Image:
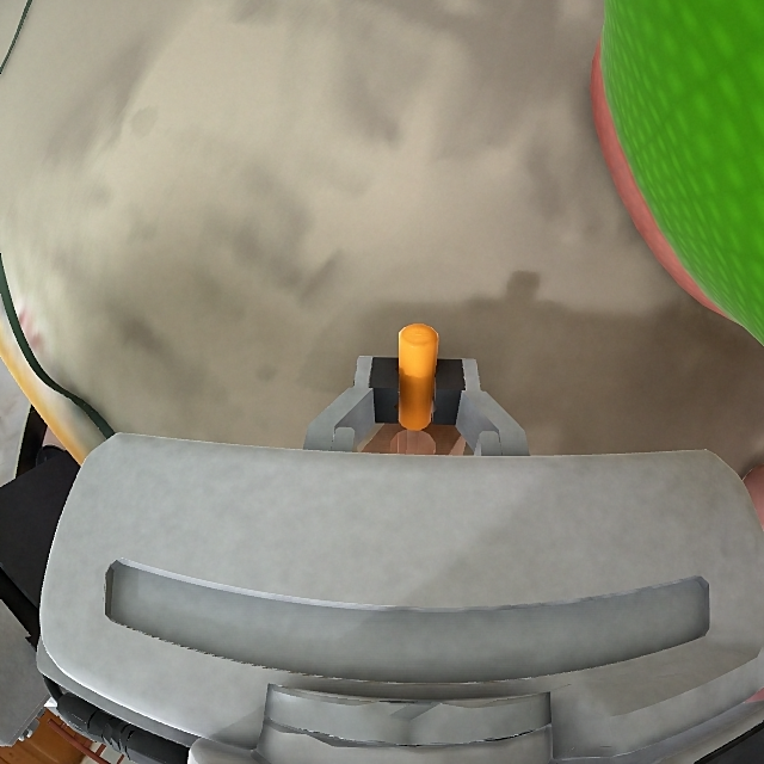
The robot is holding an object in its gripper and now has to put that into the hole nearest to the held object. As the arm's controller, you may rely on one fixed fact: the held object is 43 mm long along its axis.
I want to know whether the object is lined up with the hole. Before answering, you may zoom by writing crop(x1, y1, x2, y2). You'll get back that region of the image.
crop(340, 340, 500, 500)
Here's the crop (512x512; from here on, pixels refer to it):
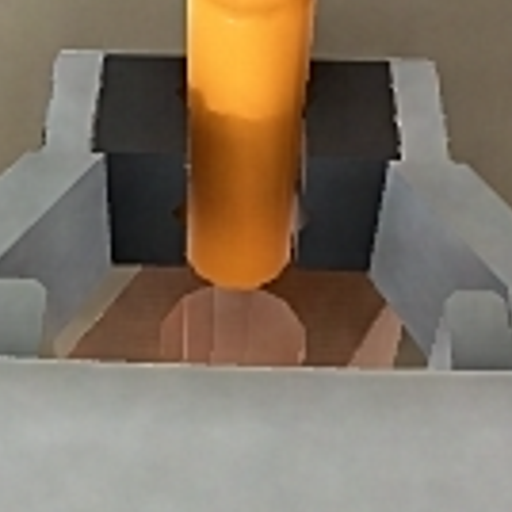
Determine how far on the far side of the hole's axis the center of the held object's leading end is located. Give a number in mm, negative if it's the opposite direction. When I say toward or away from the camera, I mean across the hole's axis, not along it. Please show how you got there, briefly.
Leading end at (237, 254), hole at (232, 340)
Gap along the axis ≈ 6.3 mm
Pushed straight in, it lands at (235, 285)
Its miss has a component of 55.0 px further from the camera
Scale that way ≈ 6.42 px/mm
Offset = 55.0 / 6.42 = 8.6 mm
Answer: +8.6
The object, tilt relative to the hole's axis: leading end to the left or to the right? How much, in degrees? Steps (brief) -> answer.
Leading end at (237, 254)
30 mm back along its center line: (247, 76)
If it were straight, that would be at (248, 74)
The difference has a component of 1.6 px to the left
At about 9.46 px/mm, that's 1.6 / 9.46 = 0.2 mm
Its rear end leans asin(0.2 / 30) = 0° that way
Answer: 0°
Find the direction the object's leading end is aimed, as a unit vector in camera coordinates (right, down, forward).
[0.03, 0.69, 0.72]
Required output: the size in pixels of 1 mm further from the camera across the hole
6.6
